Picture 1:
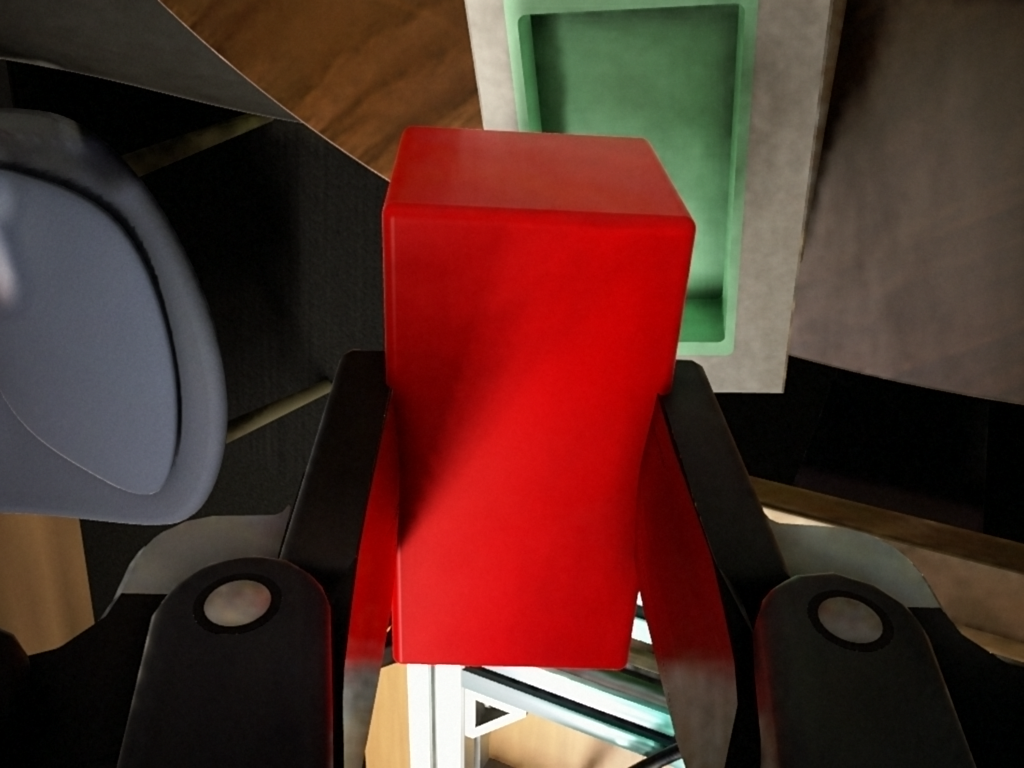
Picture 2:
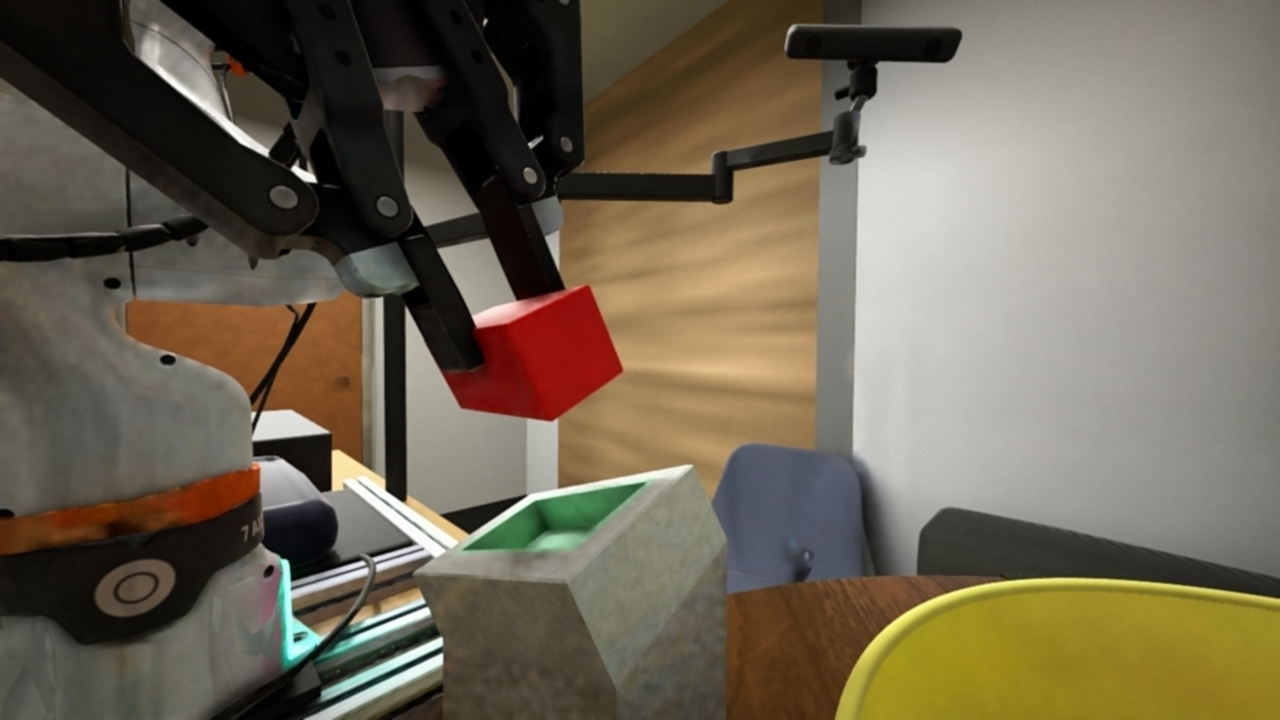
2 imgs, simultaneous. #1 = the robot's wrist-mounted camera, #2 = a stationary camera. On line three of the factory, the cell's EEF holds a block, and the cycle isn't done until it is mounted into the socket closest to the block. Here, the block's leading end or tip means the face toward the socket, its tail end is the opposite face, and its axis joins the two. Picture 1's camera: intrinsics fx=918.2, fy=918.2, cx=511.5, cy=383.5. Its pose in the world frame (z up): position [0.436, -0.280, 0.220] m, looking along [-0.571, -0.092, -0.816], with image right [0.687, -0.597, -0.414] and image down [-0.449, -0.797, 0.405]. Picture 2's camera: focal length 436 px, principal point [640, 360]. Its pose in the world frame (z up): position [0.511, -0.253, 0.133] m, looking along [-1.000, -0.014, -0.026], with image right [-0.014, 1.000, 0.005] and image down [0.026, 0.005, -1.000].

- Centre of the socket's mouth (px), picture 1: [633, 199]
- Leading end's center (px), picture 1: [515, 351]
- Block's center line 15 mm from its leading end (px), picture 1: [518, 410]
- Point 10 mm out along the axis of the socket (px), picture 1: [631, 236]
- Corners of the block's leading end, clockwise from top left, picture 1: [402, 123], [651, 134], [602, 527], [407, 522]
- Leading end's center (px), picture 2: [536, 392]
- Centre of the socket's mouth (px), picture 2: [548, 518]
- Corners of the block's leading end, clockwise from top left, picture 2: [460, 410], [526, 372], [626, 371], [552, 424]
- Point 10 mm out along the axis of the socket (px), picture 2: [535, 488]
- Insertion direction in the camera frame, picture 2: [0.41, 0.91, 0.02]
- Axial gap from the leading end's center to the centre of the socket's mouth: 36.7 mm
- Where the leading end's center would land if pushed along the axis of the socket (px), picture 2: [582, 493]
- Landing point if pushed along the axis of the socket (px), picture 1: [543, 198]
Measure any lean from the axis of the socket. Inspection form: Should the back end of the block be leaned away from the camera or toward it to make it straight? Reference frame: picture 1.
The back end should be leaned 15° away from the camera.
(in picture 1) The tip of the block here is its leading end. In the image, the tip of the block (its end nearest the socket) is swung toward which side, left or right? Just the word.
left
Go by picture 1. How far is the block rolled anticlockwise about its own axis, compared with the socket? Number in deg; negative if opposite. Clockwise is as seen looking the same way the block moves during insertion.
-9
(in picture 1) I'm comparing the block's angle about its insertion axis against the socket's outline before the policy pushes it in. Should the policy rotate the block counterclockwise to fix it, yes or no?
Yes.
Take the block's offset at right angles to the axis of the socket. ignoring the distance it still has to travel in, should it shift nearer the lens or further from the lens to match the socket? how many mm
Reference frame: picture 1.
nearer the lens, 1.7 mm
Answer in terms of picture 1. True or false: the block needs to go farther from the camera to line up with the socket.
False
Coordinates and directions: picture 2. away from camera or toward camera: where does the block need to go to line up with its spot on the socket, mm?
toward camera, 7.3 mm
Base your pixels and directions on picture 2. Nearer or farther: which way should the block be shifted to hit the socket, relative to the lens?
Nearer
